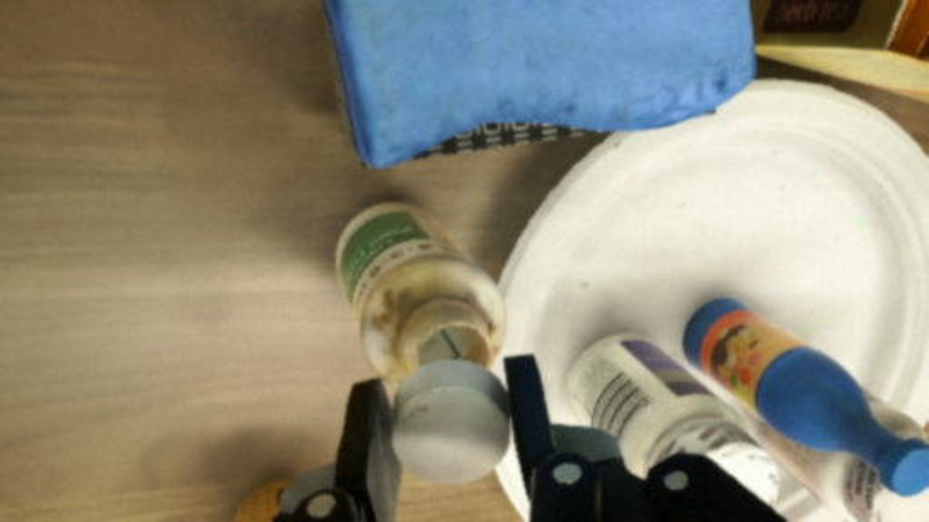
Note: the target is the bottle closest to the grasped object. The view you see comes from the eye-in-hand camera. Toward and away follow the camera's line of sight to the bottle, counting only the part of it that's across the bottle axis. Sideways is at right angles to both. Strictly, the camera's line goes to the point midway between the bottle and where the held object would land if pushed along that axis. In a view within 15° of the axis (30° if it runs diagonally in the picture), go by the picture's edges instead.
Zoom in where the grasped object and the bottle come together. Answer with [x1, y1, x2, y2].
[330, 290, 560, 520]
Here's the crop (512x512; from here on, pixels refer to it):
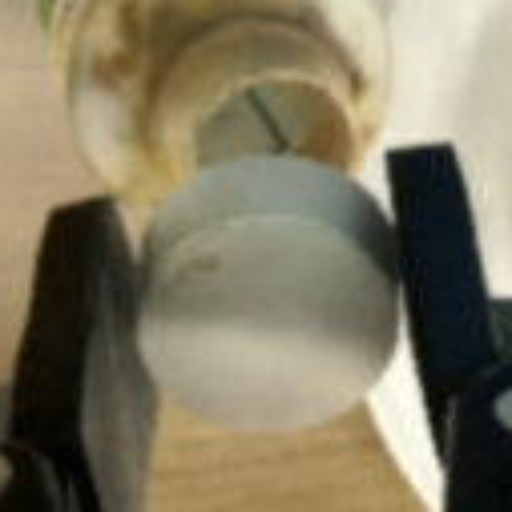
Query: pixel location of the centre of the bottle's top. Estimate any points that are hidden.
(276, 154)
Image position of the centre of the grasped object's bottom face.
(268, 262)
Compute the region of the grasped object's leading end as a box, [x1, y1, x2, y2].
[139, 153, 398, 365]
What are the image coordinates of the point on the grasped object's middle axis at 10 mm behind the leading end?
(269, 323)
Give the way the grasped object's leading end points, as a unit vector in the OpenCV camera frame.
[-0.02, -0.45, 0.90]
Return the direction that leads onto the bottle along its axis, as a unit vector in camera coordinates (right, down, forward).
[-0.26, -0.29, 0.92]
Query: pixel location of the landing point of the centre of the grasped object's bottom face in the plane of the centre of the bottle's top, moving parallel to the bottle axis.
(222, 175)
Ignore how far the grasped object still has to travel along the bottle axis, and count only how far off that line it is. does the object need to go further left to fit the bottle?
no
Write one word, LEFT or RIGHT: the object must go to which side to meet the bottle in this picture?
RIGHT
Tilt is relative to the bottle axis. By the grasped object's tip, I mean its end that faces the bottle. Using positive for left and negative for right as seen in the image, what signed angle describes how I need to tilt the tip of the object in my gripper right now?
16°
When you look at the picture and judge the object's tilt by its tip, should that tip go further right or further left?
The tip should go further left.
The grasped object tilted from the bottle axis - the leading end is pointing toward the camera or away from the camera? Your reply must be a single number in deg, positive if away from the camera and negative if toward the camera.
-2
